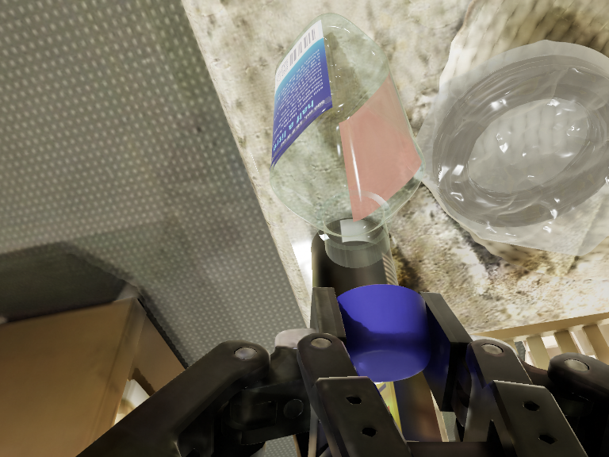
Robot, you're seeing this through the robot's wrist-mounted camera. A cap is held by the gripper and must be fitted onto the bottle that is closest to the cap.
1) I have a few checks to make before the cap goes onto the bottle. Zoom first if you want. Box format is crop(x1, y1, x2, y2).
crop(230, 130, 510, 410)
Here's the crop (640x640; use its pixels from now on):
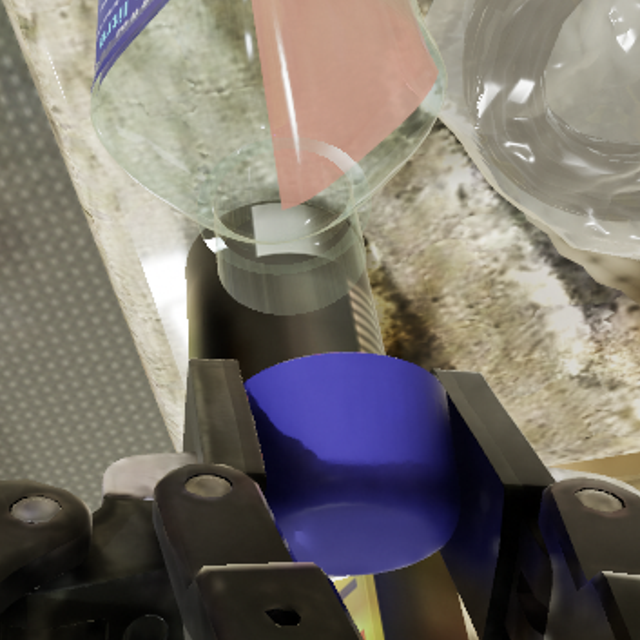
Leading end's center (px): (336, 408)
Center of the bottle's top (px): (291, 263)
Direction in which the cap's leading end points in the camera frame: [0.01, -0.78, 0.63]
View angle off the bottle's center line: 44°
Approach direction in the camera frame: [-0.02, -0.66, 0.75]
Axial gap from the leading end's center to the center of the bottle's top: 37.4 mm
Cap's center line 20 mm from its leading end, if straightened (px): (356, 528)
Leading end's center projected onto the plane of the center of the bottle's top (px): (307, 235)

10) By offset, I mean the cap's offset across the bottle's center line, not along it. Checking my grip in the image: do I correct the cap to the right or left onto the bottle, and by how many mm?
Left, 3.4 mm

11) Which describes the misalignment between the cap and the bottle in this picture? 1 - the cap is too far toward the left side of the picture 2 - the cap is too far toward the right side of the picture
2

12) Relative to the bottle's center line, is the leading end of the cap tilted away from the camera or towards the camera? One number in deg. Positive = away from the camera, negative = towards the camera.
-10

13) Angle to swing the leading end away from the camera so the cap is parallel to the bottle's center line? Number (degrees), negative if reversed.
10

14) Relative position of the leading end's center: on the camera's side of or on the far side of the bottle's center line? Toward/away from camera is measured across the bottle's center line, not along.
Camera's side

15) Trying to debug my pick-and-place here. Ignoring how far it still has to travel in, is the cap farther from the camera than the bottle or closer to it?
Closer
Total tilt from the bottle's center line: 10°
